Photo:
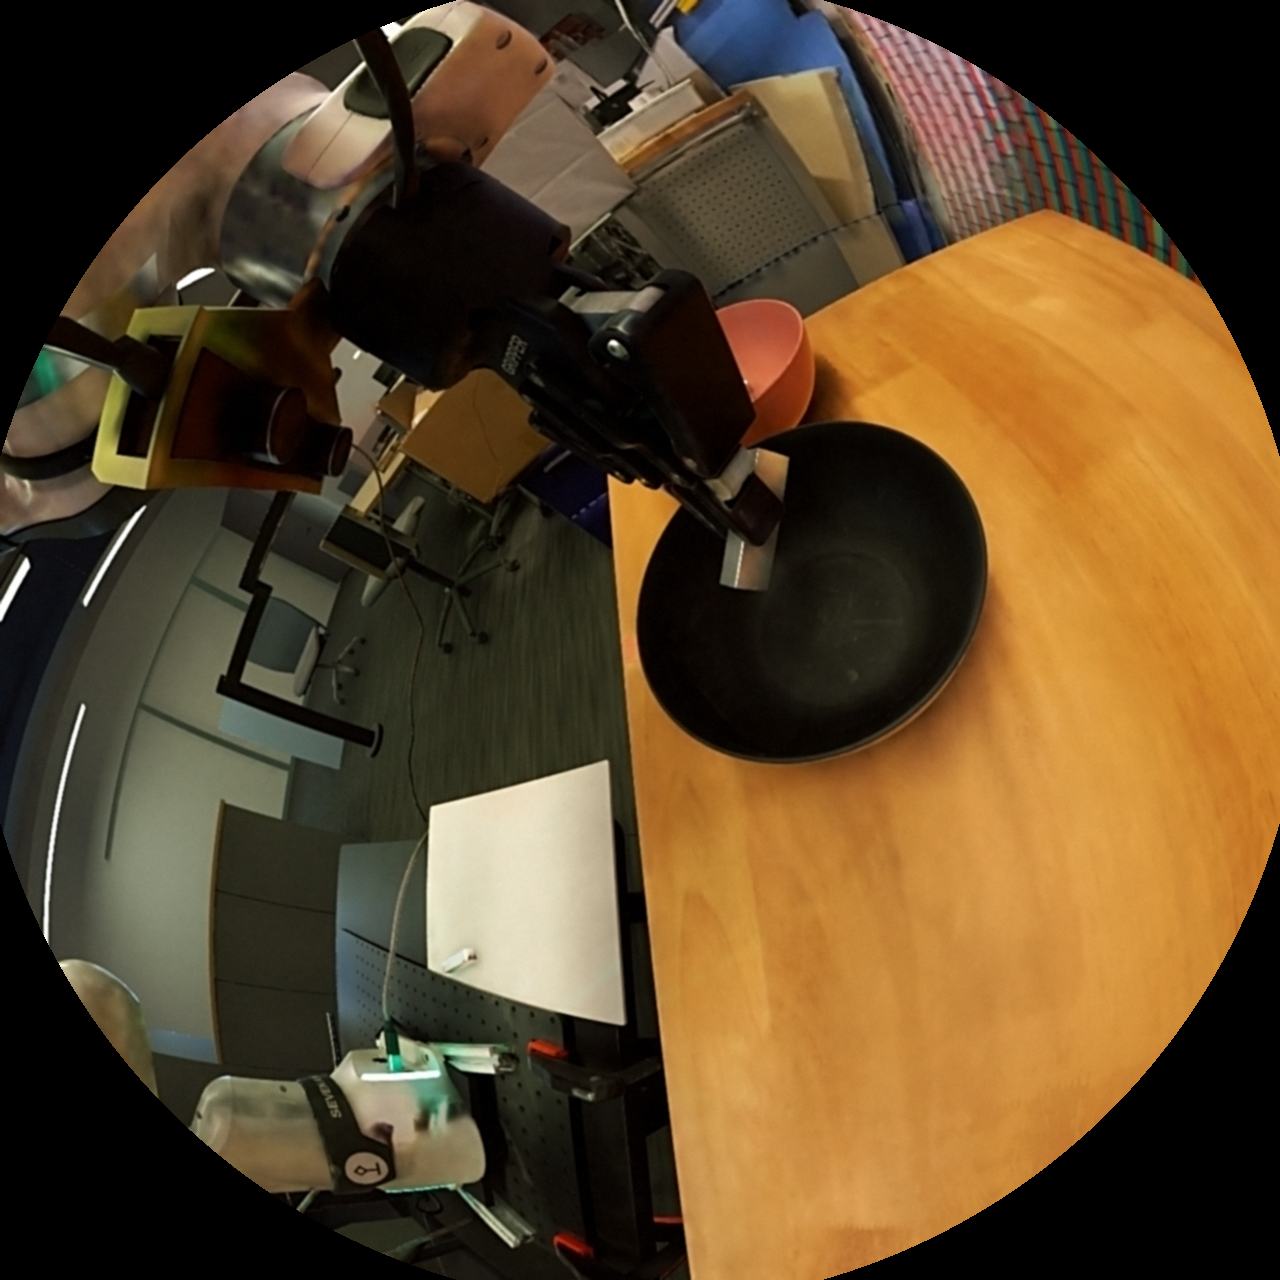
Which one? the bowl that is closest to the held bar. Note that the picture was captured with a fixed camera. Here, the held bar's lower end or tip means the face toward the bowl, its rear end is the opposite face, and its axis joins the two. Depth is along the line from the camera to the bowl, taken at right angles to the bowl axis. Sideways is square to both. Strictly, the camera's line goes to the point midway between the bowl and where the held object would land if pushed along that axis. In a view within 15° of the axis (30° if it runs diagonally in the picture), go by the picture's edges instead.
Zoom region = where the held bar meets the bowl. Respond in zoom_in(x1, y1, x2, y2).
zoom_in(270, 220, 1020, 970)
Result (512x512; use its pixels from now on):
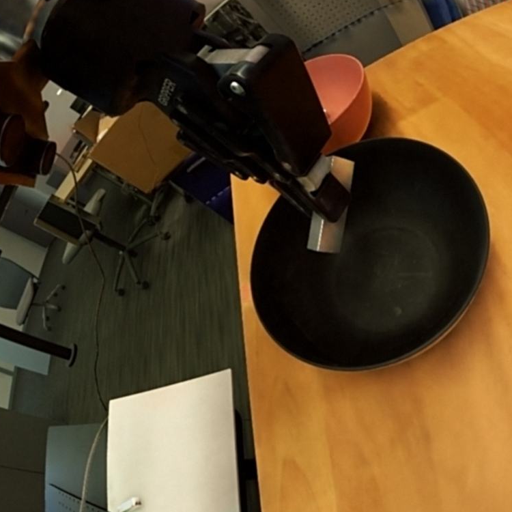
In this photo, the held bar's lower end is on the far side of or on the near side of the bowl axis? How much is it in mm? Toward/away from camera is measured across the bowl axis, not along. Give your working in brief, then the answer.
Lower end at (341, 207), bowl at (353, 234)
Gap along the axis ≈ 13.9 mm
Pushed straight in, it lands at (350, 218)
Its miss has a component of 13.3 px to the far side
Scale that way ≈ 1.19 px/mm
Offset = 13.3 / 1.19 = 11.2 mm
Final answer: 11.2 mm to the far side
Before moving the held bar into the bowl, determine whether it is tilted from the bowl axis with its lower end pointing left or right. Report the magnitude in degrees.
31 degrees right
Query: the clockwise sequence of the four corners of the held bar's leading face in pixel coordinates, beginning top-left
(342, 163), (354, 162), (339, 254), (328, 250)
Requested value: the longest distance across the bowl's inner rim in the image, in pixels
252
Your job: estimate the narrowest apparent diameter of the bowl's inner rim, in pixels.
209
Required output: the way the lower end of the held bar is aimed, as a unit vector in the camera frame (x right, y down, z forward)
[0.93, 0.06, 0.36]
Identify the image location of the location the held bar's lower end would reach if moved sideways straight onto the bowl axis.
(344, 222)
